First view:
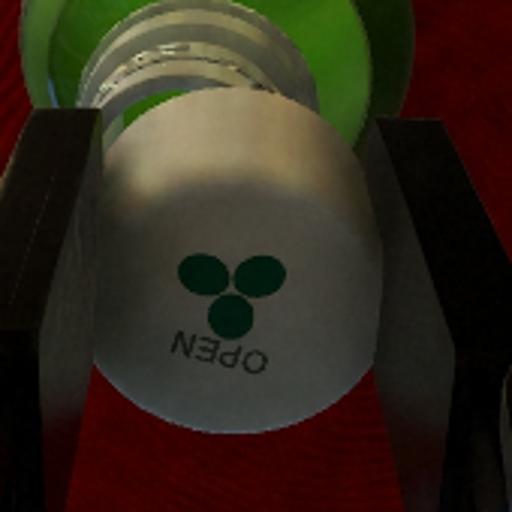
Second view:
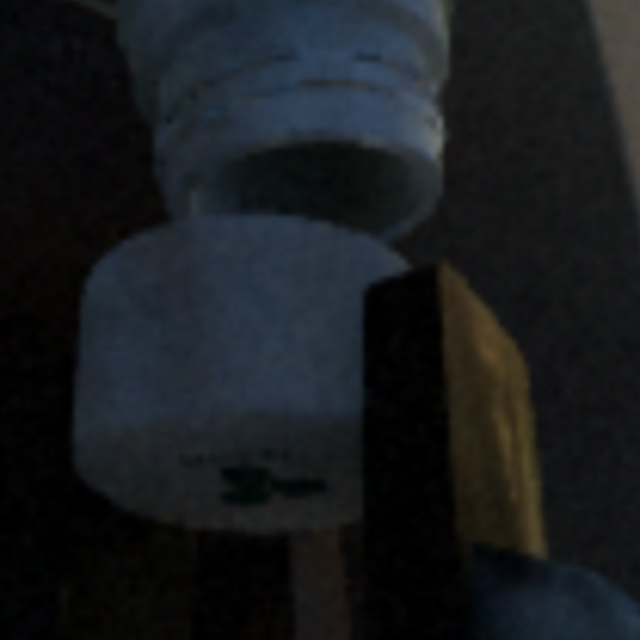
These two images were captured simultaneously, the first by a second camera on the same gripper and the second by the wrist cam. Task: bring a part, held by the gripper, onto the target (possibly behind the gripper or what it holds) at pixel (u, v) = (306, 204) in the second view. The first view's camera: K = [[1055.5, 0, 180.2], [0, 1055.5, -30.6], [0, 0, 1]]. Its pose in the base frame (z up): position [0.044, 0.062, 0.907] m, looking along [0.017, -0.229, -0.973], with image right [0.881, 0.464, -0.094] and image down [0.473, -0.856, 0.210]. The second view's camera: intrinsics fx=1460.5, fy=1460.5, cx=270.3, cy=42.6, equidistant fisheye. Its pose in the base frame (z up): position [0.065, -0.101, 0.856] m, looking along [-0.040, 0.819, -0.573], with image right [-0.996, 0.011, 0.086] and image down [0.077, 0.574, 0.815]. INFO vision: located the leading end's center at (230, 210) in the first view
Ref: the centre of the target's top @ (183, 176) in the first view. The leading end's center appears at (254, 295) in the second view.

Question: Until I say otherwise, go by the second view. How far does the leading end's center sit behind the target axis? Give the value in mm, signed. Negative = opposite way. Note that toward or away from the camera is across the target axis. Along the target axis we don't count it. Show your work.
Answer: The second view: leading end at (254, 295), target at (306, 204)
The first view: leading end at (230, 210), target at (183, 176)
Let g be the gap along the axis, d the offset away from the second view's camera, and s the offset to the right in the second view
s ≈ -5.4 mm
In the second view it looks 7.5 mm out along the axis: 0.88 g + 0.48 d + 0.01 s = 7.5
In the first view it looks 2.3 mm out along the axis: 0.4 g - 0.89 d - 0.21 s = 2.3
Solving: g = 7.5 mm, d = 2.0 mm
So: 2.0

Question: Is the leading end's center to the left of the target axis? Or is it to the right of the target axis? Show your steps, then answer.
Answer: Leading end at (254, 295), target at (306, 204)
Gap along the axis ≈ 7.5 mm
Pushed straight on, it lands at (247, 221)
Its miss has a component of 60.3 px to the left
Scale that way ≈ 11.12 px/mm
Offset = 60.3 / 11.12 = 5.4 mm
So: Left

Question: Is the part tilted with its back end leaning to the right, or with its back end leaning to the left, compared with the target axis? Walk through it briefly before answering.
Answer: Leading end at (254, 295)
10 mm back along its center line: (252, 398)
If it were straight, that would be at (263, 401)
The difference has a component of 11.0 px to the left
At about 11.8 px/mm, that's 11.0 / 11.8 = 0.9 mm
Its back end leans asin(0.9 / 10) = 5° that way, so its leading end points to the right
So: Left

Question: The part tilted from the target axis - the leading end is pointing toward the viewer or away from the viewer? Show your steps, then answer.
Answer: Leading end at (254, 295)
10 mm back along its center line: (252, 398)
If it were straight, that would be at (263, 401)
The difference has a component of 2.6 px toward the viewer
At about 4.21 px/mm, that's 2.6 / 4.21 = 0.6 mm
Its back end leans asin(0.6 / 10) = 3° that way, so its leading end points away from the viewer
So: Away
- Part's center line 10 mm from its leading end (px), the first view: (231, 263)
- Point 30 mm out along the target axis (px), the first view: (151, 314)
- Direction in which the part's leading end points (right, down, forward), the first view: [0.04, -0.30, 0.95]
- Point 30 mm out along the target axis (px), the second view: (342, 527)
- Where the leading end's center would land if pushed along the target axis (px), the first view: (233, 182)
